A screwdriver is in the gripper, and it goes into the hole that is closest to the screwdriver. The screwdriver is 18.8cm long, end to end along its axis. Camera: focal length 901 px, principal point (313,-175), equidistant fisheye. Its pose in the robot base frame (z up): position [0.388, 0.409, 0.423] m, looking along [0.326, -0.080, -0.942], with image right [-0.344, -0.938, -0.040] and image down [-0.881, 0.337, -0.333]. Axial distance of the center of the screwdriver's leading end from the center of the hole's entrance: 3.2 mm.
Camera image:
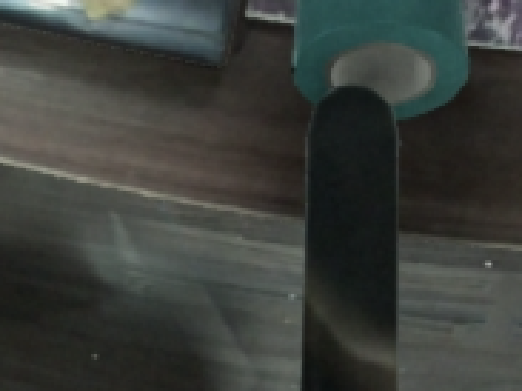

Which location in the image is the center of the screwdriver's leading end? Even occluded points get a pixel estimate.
(353,87)
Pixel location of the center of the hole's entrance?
(380,75)
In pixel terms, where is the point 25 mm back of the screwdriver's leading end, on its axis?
(352,206)
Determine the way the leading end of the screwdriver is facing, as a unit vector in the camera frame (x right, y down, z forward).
[0.02, -0.82, 0.58]
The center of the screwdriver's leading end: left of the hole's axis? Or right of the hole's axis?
Left
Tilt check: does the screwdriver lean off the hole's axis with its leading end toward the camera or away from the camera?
Toward
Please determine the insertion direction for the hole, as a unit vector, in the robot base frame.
[0.80, -0.31, -0.51]
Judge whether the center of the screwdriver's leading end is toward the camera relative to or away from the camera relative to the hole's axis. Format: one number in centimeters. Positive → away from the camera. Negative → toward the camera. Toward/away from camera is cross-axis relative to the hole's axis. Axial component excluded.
-0.05
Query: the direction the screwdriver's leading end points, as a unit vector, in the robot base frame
[0.90, -0.34, -0.27]
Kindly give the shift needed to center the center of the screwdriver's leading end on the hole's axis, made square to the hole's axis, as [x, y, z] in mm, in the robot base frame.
[-2.2, -5.2, -0.3]
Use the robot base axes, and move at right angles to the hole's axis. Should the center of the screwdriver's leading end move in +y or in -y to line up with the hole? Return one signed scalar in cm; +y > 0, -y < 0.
-0.52
